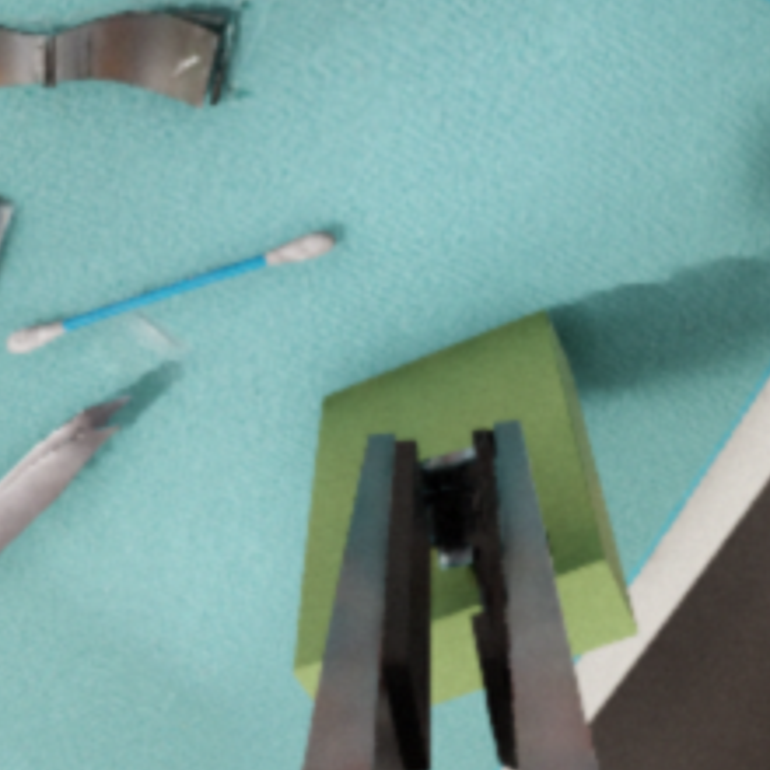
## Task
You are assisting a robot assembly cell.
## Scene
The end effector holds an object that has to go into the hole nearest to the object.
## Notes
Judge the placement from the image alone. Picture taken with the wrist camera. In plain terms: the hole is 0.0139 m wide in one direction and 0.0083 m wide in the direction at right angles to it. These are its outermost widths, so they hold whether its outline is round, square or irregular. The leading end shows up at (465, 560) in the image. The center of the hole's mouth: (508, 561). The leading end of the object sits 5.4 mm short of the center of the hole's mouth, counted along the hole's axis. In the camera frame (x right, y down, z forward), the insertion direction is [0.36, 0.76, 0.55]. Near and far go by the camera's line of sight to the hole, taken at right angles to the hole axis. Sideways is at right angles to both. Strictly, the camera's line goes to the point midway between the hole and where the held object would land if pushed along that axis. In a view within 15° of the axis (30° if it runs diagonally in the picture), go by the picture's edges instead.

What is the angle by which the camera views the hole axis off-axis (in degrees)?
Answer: 54°

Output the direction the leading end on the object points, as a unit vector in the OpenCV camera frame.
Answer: [0.19, 0.81, 0.56]

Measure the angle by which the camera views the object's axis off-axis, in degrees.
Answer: 53°

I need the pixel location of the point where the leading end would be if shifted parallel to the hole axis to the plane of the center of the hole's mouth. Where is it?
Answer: (479, 585)

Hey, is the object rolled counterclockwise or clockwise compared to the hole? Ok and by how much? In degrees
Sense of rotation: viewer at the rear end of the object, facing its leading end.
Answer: Counterclockwise, 4°

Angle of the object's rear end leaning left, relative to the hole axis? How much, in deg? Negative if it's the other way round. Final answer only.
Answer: -10

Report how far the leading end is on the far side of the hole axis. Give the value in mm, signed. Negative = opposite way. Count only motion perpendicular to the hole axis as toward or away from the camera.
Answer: -2.1

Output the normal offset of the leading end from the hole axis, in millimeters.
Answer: 6.0 mm

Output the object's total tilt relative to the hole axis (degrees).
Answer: 10°
